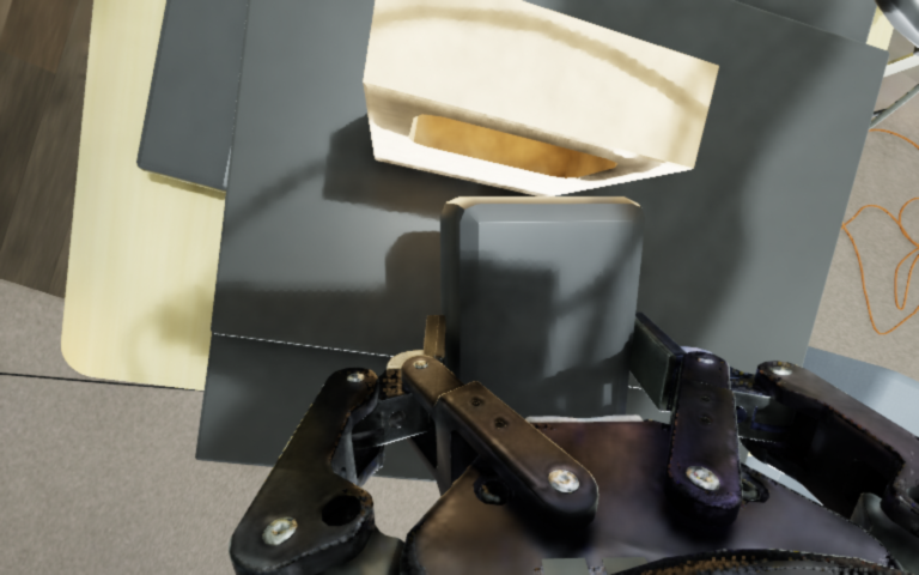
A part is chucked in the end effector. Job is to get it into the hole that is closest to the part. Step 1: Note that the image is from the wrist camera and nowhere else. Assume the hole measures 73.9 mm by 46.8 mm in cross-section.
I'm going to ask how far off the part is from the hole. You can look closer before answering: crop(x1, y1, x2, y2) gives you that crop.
crop(330, 50, 810, 530)
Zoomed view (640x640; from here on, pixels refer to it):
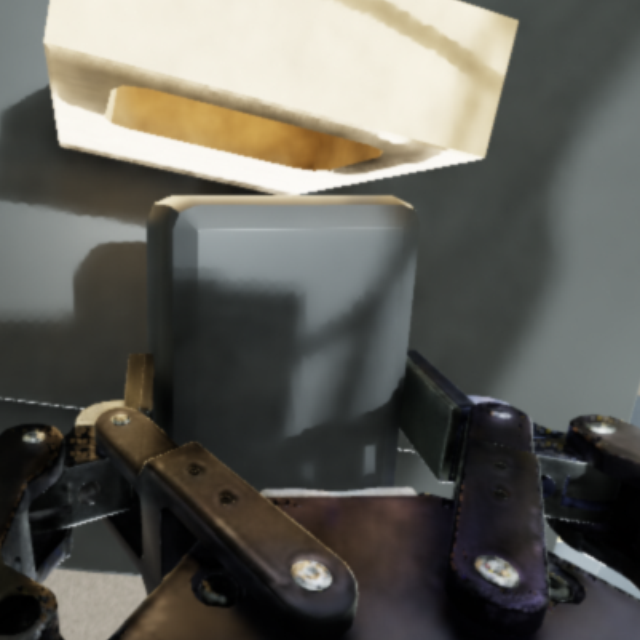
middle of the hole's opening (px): (235, 136)
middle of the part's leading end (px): (274, 195)
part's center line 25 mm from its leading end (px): (271, 280)
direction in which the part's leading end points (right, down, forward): [0.00, -0.97, -0.22]
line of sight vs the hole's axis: 77°
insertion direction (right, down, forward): [0.18, -0.98, -0.11]
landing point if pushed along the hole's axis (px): (285, 146)
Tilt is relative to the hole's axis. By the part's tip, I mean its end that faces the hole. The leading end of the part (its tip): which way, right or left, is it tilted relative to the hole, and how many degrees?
Left, 10°
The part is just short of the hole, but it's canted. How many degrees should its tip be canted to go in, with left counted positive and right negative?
-10°
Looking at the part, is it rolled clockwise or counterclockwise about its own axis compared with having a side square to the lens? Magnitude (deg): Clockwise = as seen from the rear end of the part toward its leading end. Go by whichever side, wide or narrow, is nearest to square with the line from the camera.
21° clockwise
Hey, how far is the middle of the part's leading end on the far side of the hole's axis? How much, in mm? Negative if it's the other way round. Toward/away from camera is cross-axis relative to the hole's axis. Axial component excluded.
2
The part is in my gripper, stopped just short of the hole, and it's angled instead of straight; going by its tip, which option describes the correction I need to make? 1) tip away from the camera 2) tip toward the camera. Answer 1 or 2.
1
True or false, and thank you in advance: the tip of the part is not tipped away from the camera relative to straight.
True
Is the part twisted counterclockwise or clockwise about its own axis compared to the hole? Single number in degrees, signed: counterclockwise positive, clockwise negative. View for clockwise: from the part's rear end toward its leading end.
0
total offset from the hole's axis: 15 mm
